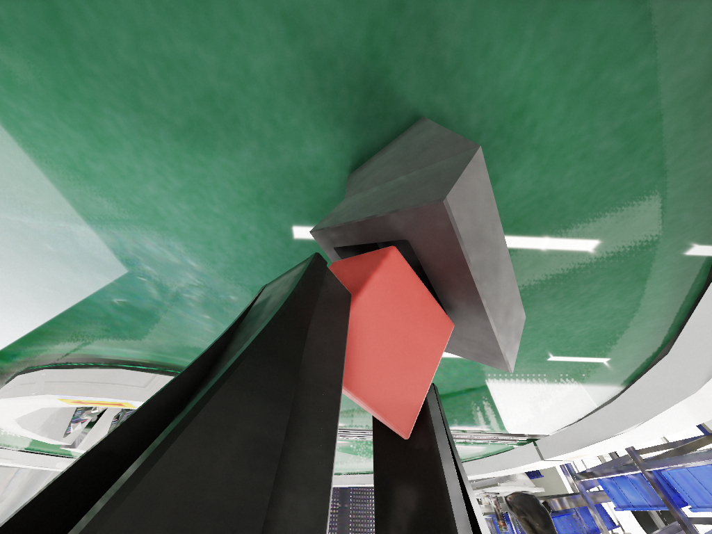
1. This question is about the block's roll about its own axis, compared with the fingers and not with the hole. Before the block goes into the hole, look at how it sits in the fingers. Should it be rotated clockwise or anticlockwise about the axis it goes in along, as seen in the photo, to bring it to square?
It should be rotated clockwise.
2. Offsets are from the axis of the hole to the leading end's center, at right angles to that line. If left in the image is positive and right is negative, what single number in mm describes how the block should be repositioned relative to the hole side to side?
+2 mm
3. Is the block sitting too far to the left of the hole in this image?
No
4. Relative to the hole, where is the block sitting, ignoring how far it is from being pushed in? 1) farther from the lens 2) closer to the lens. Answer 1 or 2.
2
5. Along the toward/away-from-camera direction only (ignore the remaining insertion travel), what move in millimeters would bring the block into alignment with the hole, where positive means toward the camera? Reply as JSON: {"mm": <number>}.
{"mm": -2}
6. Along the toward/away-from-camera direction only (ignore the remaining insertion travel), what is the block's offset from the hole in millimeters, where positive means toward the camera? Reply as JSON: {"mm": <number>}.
{"mm": 2}
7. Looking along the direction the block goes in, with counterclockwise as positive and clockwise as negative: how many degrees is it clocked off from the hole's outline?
9.1°
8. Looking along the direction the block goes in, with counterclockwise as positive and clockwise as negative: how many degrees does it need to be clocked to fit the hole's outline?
-9.1°
